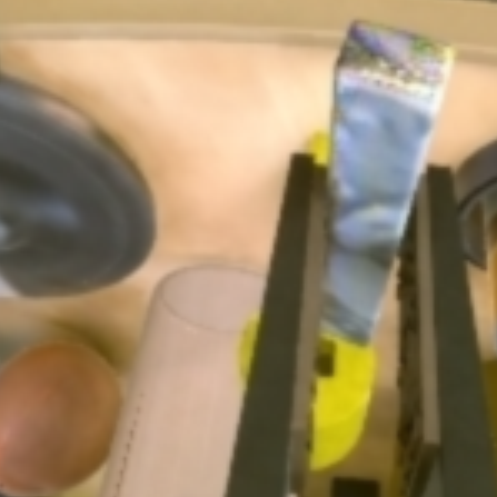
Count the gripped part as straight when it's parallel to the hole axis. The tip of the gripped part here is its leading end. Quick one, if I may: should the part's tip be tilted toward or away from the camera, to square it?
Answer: Toward

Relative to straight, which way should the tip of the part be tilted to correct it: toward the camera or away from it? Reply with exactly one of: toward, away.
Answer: toward

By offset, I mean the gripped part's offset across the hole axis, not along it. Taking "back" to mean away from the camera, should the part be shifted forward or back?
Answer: back

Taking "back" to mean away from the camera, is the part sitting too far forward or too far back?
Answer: too far forward

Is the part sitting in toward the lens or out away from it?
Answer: in

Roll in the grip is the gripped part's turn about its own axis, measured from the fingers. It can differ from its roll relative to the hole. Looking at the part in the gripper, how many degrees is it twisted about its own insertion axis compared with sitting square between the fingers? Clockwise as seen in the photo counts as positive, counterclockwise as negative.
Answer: 15°

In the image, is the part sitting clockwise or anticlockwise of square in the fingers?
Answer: clockwise

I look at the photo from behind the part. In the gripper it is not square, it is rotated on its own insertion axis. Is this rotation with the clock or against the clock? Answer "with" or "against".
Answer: with

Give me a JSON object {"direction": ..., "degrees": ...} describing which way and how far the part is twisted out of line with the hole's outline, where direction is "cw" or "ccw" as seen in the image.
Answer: {"direction": "cw", "degrees": 15}

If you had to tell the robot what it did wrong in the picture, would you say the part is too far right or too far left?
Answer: I'd say it's too far right.

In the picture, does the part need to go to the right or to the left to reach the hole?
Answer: It needs to go to the left.
